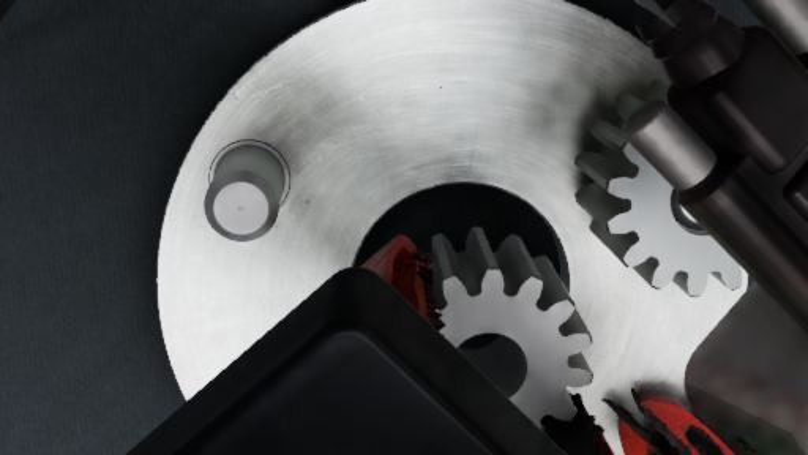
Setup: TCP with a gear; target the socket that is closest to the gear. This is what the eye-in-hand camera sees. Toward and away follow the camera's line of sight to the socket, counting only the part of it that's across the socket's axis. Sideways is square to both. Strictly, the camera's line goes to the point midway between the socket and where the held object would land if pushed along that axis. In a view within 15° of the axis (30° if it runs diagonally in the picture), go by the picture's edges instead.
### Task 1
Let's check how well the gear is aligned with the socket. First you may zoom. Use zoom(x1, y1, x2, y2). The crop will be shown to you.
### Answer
zoom(280, 15, 720, 455)
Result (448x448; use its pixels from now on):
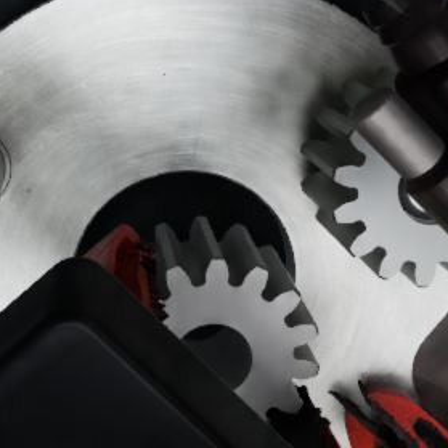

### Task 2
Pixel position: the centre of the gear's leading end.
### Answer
(195, 308)

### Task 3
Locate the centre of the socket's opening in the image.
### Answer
(183, 281)

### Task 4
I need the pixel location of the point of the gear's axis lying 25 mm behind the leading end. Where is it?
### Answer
(211, 359)

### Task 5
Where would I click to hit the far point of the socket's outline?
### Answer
(223, 375)

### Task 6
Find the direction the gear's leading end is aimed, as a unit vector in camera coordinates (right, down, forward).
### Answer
[-0.06, -0.30, 0.95]

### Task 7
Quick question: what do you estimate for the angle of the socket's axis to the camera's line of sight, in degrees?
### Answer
21°

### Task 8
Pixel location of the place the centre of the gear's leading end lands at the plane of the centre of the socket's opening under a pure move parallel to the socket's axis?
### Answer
(189, 292)

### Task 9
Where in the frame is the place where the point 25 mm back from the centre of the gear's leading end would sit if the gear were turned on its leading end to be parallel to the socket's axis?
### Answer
(215, 355)

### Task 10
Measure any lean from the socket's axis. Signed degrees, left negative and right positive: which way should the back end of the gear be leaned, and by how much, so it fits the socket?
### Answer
+2°

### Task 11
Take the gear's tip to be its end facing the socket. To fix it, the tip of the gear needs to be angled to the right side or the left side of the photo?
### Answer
It needs to be angled to the left side.

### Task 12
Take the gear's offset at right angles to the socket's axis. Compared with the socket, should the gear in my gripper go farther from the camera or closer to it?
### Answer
It should go closer to the camera.

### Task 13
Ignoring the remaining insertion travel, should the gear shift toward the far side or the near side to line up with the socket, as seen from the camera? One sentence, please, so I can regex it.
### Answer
It should shift toward the near side.
